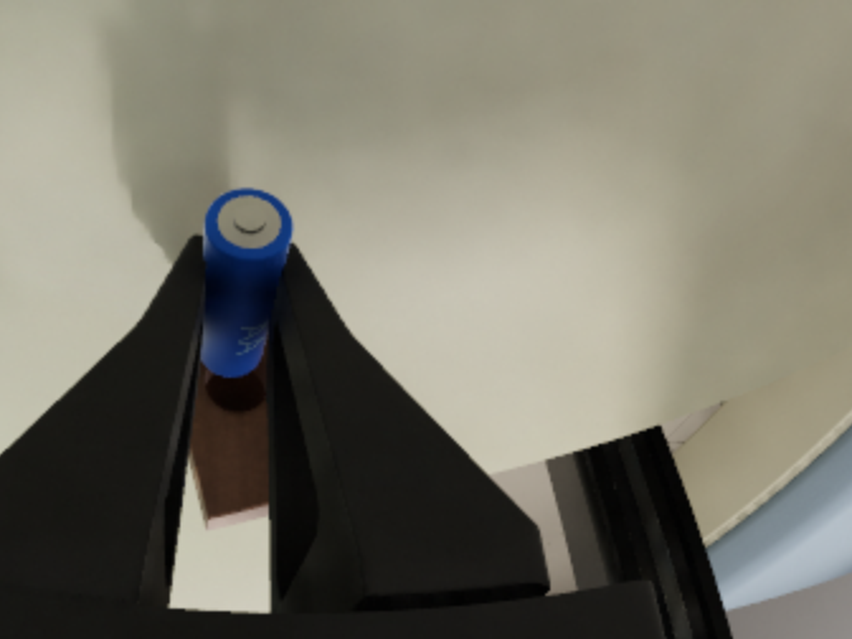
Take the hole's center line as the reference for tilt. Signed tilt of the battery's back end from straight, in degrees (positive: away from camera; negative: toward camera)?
+4°
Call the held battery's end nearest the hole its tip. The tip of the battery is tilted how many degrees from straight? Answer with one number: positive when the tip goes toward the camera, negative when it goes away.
+4°
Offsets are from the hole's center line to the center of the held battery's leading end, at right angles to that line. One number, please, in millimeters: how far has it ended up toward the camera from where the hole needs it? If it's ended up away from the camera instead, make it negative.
-4 mm
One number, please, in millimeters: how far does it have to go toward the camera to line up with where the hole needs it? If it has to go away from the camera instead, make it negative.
+4 mm
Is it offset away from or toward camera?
Away
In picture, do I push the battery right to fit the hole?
Yes
